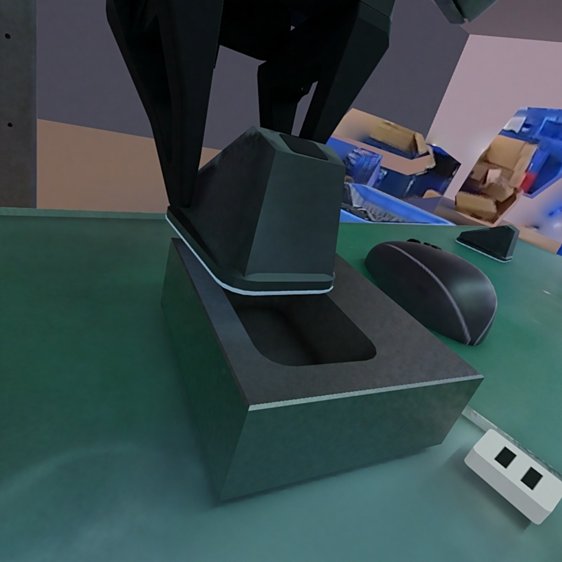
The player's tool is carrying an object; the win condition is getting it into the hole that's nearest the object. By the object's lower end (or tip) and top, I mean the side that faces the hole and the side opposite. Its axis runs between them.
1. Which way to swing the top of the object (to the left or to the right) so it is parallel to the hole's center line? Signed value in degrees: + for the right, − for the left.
1

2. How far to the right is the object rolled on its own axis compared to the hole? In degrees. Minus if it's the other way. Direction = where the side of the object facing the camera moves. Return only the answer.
6

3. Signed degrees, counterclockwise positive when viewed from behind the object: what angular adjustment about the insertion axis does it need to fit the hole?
-6

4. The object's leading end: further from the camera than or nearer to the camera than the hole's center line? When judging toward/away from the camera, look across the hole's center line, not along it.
Further

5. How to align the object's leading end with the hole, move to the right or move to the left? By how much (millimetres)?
21 mm right

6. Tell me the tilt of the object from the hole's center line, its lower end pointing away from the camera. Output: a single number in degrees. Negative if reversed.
-2

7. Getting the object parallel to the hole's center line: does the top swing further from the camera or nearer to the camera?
Nearer
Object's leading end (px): (242, 250)
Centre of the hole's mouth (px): (284, 300)
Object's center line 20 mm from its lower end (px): (254, 200)
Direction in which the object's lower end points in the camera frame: [-0.26, 0.88, 0.39]
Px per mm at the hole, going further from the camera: 1.2
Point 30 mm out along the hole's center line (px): (309, 225)
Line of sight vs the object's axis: 70°

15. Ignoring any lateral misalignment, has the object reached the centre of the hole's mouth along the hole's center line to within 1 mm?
No
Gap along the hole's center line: 11 mm
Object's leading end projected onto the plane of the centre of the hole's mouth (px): (236, 275)
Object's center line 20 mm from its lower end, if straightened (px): (255, 200)
